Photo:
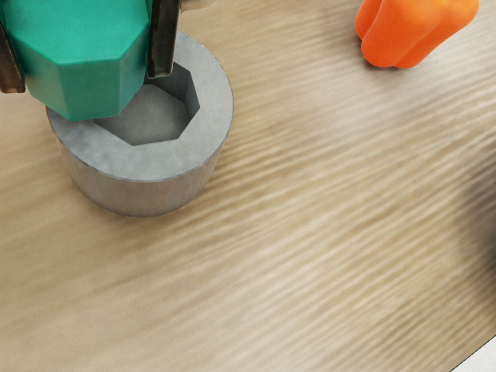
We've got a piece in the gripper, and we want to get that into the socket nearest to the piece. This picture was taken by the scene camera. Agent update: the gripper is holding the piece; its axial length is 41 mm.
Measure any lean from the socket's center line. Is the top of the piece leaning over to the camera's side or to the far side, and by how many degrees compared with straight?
To the camera's side, 8 degrees.
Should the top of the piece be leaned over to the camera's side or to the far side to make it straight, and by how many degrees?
To the far side, 8 degrees.
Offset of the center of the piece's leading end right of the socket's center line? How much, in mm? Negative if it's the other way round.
-19.0
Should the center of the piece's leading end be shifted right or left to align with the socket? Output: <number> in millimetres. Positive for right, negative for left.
19.0
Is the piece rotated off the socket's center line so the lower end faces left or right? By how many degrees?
left, 2°
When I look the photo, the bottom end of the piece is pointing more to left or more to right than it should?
left
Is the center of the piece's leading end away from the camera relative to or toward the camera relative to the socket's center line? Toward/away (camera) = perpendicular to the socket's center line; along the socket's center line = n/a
away
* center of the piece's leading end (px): (85,68)
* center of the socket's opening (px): (144,95)
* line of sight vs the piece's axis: 26°
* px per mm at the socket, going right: 2.9
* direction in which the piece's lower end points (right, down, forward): [-0.28, 0.21, 0.94]
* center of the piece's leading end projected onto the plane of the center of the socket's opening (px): (86,77)
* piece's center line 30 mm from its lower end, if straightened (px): (74,6)
